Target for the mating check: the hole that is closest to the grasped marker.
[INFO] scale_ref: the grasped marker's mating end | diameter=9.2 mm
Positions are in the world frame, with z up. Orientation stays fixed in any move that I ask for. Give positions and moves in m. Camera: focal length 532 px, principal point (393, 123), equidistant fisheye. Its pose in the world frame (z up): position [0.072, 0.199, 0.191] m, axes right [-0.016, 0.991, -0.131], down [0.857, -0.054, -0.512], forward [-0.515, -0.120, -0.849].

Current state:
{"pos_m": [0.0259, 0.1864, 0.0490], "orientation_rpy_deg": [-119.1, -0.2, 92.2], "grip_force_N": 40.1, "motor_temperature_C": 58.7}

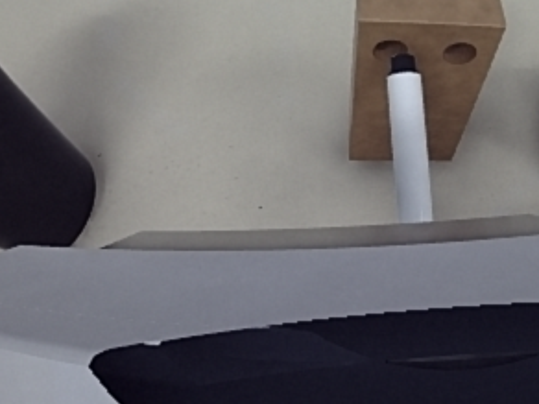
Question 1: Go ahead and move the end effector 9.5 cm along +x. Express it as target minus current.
[0.0950, 0.0000, 0.0000]
